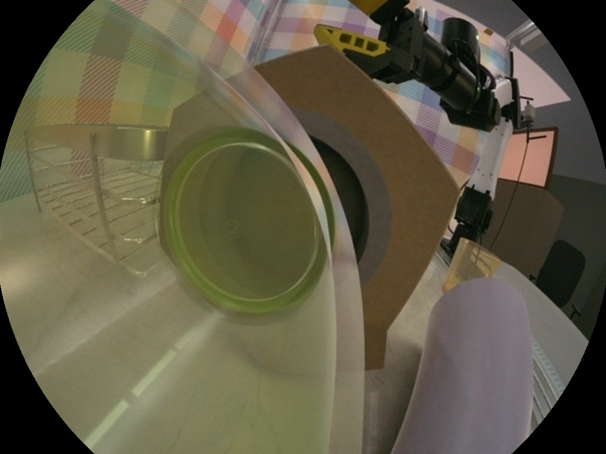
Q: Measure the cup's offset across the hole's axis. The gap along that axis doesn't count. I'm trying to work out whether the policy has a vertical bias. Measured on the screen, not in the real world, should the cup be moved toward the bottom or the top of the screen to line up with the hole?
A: Bottom
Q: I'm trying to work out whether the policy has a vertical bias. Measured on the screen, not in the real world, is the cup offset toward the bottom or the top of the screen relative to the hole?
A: Top
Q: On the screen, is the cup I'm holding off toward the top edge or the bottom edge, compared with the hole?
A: top
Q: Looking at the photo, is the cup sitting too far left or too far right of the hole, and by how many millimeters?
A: Too far left, 6.7 mm
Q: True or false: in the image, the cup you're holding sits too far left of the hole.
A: True
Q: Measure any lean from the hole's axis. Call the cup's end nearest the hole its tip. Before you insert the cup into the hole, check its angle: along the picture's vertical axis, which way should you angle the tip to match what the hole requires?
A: Up
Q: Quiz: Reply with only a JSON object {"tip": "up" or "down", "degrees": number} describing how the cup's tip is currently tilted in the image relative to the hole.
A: {"tip": "down", "degrees": 4}
